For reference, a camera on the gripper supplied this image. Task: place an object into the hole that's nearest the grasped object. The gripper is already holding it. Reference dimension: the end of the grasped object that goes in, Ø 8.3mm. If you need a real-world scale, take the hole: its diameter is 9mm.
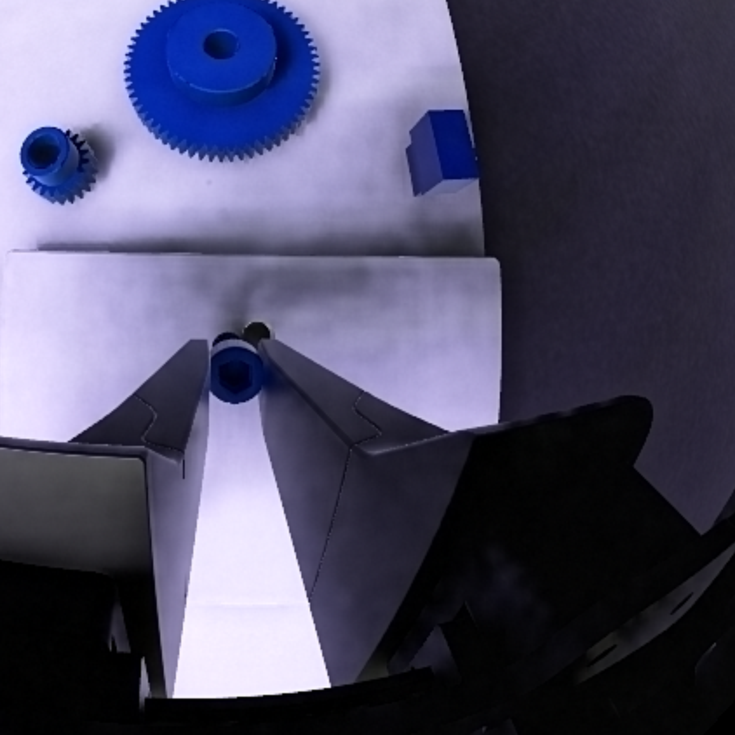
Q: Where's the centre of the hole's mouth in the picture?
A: [258, 338]
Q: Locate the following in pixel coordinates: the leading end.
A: [227, 346]
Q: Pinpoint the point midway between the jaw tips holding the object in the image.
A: [226, 361]
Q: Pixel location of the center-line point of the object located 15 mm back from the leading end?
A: [231, 360]
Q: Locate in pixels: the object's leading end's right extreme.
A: [243, 346]
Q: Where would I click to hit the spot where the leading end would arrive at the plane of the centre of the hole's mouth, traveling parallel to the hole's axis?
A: [227, 346]
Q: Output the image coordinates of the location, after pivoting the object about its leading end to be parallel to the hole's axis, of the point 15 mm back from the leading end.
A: [227, 350]
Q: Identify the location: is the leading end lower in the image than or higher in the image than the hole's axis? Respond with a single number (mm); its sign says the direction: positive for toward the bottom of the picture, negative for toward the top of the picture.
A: 2.2
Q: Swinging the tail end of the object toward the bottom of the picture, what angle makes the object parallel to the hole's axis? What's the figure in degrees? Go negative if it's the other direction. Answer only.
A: -9
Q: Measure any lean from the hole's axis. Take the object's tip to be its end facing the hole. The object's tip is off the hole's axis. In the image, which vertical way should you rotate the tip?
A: Down
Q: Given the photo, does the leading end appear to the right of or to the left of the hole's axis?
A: Left
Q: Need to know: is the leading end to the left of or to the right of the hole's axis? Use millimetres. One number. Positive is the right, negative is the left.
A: -8.3
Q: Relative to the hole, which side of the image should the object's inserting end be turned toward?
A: Right
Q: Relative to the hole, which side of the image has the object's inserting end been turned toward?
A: Left
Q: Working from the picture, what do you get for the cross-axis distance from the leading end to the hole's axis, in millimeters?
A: 8.6
